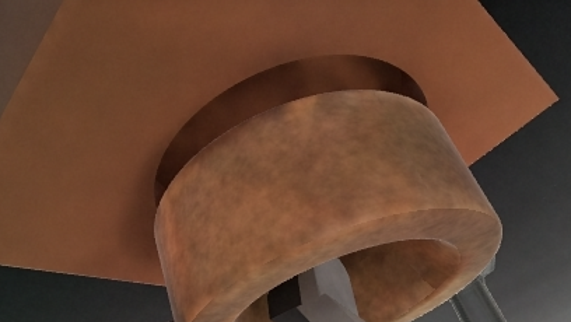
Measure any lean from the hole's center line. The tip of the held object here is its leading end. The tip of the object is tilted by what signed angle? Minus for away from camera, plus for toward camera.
+2°
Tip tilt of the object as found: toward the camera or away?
As found, the tip is tilted 2° toward the camera.
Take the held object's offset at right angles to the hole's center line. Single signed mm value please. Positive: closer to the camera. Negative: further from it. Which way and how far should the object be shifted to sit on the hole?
-4.3
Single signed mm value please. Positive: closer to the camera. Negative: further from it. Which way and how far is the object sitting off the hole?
4.3
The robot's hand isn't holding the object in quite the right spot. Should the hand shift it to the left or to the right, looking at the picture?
It should shift it to the right.
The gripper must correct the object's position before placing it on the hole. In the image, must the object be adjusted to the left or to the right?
To the right
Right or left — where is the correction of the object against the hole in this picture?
Right
